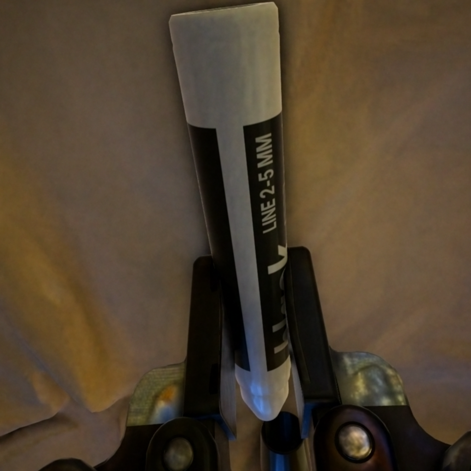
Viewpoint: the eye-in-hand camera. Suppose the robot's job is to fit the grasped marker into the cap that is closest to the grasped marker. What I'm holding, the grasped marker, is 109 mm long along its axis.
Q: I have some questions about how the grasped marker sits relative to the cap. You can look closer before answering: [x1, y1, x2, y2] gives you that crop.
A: [150, 271, 350, 471]
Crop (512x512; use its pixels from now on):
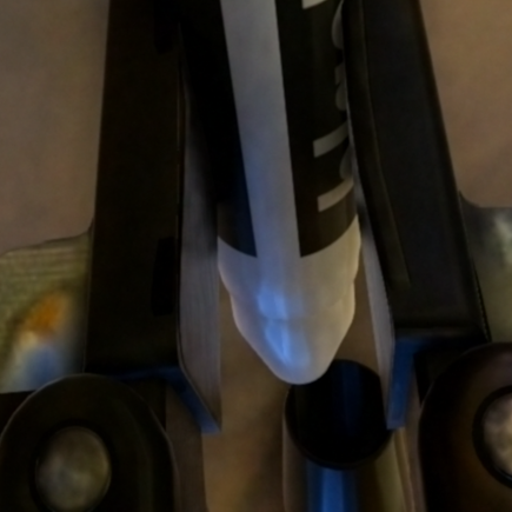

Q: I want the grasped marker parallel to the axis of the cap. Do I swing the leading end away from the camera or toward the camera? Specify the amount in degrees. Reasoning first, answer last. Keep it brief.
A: Leading end at [298, 353]
50 mm back along its center line: [264, 41]
If it were straight, that would be at [261, 38]
The difference has a component of 3.5 px toward the camera
At about 6.65 px/mm, that's 3.5 / 6.65 = 0.5 mm
Its rear end leans asin(0.5 / 50) = 1° that way, so its leading end points away from the camera
Answer: 1° toward

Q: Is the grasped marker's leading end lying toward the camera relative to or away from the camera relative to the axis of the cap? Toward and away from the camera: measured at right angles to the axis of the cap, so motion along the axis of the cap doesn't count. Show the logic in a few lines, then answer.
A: Leading end at [298, 353], cap at [340, 409]
Gap along the axis ≈ 21.3 mm
Pushed straight in, it lands at [310, 449]
Its miss has a component of 37.1 px toward the camera
Scale that way ≈ 7.19 px/mm
Offset = 37.1 / 7.19 = 5.2 mm
Answer: Toward

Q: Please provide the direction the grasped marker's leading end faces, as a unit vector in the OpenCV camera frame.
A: [0.11, 0.84, 0.53]

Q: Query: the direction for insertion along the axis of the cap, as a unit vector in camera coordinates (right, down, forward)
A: [0.11, 0.85, 0.52]
